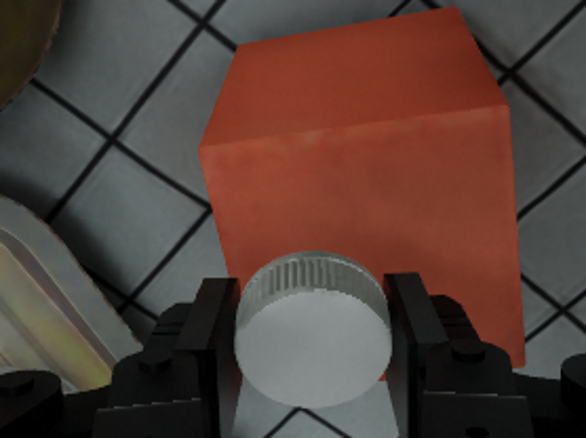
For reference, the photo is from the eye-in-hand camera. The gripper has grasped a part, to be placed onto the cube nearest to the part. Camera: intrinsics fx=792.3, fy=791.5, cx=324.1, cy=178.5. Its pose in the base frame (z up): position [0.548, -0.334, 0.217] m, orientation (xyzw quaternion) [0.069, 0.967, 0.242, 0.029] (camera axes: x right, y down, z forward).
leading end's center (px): (312, 311)
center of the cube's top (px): (373, 265)
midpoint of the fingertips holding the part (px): (312, 333)
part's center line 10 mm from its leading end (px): (313, 345)
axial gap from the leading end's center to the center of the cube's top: 23.4 mm
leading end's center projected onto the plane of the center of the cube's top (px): (316, 246)
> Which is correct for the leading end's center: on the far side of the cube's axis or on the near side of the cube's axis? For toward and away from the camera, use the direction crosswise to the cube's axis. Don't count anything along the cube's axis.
near side
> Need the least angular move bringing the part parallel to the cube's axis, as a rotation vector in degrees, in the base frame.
[1, 3, 0]
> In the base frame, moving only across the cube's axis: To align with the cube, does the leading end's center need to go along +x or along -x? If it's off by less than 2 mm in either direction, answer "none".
-x
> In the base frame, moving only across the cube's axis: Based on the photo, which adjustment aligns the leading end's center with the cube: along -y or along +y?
+y
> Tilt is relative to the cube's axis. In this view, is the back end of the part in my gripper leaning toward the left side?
No
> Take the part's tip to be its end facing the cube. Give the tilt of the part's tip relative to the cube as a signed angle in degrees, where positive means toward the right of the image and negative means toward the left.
-3°
